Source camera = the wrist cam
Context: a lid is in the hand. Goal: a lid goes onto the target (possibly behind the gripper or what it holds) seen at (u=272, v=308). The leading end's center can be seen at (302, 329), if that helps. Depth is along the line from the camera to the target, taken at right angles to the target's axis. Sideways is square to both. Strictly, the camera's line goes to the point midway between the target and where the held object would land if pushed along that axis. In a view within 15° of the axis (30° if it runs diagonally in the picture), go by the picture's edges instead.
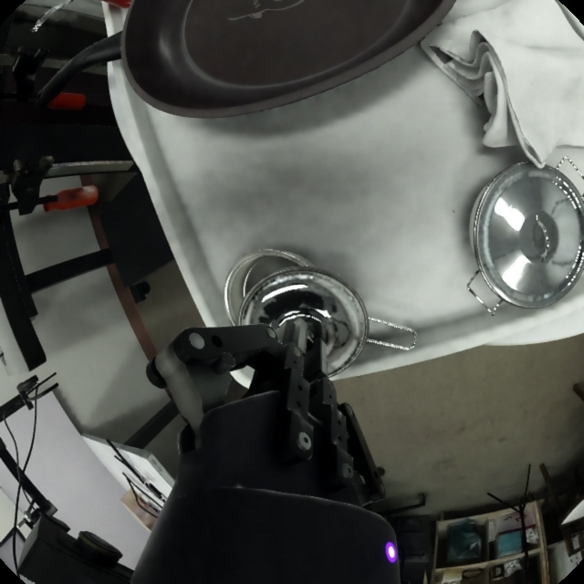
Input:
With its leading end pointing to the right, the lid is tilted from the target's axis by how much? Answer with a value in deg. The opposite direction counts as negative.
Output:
-13
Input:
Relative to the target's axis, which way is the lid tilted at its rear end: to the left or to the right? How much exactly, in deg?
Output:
13 deg right
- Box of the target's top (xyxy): [222, 250, 330, 359]
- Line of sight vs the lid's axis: 30 deg
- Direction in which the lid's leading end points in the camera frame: [0.08, -0.37, 0.92]
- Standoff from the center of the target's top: 23.2 mm
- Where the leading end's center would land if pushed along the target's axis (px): (312, 316)
